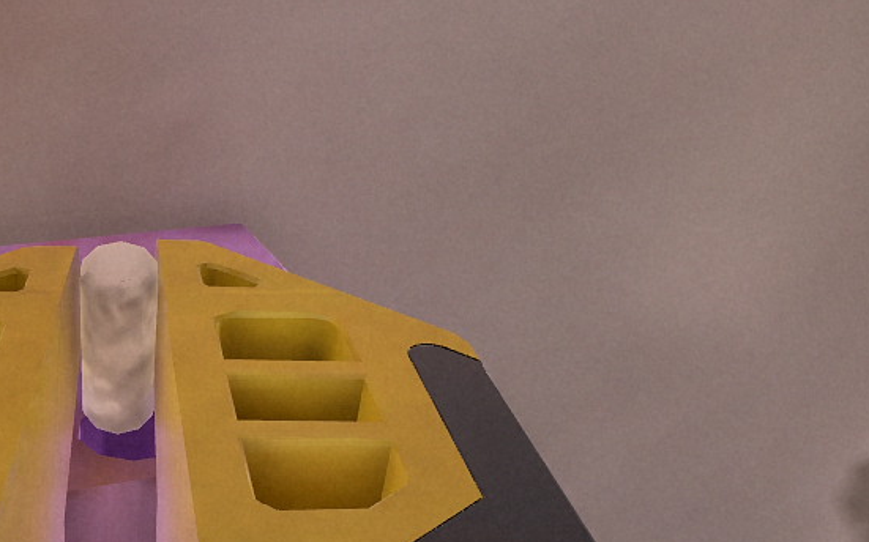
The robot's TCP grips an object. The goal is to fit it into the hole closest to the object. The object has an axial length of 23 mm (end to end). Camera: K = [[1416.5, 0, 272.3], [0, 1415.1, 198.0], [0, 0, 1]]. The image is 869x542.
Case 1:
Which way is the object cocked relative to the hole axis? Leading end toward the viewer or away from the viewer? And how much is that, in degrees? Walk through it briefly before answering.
If it were straight, the object would be seen about 61° from end-on
It's seen about 38° from end-on
Its back end leans 61 - 38 = 23° toward the viewer, so its leading end points away from the viewer
So: away, 23°

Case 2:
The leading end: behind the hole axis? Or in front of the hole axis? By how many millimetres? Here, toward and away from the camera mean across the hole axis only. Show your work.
Leading end at (118, 410), hole at (134, 430)
Gap along the axis ≈ 2.2 mm
Pushed straight in, it lands at (118, 428)
Its miss has a component of 1.9 px away from the viewer
Scale that way ≈ 4.65 px/mm
Offset = 1.9 / 4.65 = 0.4 mm
So: behind, 0.4 mm

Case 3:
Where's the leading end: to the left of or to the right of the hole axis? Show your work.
Leading end at (118, 410), hole at (134, 430)
Gap along the axis ≈ 2.2 mm
Pushed straight in, it lands at (118, 428)
Its miss has a component of 16.0 px to the left
Scale that way ≈ 9.23 px/mm
Offset = 16.0 / 9.23 = 1.7 mm
So: left
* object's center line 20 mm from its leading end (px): (119, 284)
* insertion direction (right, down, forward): [-0.05, 0.93, 0.35]
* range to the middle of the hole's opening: 15.7 cm
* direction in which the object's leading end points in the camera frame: [-0.08, 0.72, 0.69]
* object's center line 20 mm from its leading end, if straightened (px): (121, 239)
